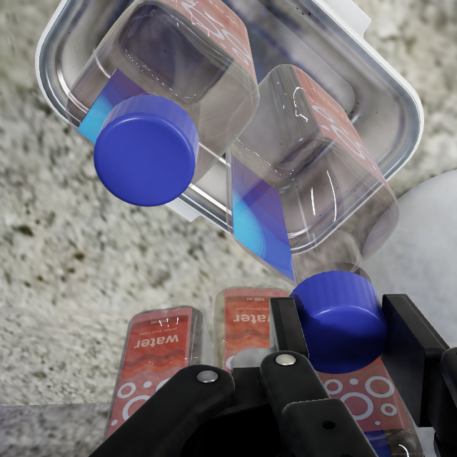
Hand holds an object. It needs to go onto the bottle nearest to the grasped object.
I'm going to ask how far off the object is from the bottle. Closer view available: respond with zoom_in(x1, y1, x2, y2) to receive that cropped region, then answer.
zoom_in(250, 210, 400, 360)
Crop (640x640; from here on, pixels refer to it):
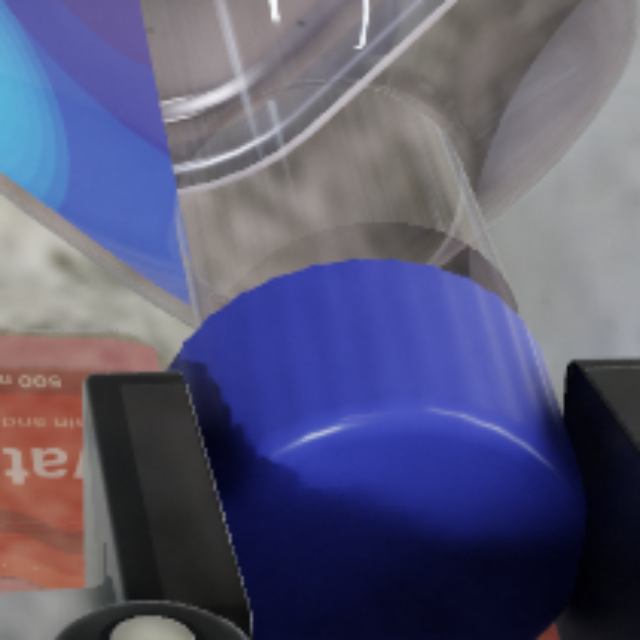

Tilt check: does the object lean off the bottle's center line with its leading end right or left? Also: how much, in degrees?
right, 1°

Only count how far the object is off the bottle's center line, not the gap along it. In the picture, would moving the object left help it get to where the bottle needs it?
No

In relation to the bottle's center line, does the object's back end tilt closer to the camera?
no

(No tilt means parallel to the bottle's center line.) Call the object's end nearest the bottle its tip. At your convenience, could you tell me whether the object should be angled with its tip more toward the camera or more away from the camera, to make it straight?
Away

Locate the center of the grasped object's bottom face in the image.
(350, 414)

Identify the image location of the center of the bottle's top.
(361, 352)

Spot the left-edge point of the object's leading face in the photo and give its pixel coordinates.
(159, 459)

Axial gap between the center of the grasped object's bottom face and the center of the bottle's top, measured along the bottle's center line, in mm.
7 mm

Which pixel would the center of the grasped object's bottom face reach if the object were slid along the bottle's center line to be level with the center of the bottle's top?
(336, 362)

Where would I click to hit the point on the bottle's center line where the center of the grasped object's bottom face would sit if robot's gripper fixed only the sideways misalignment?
(376, 404)
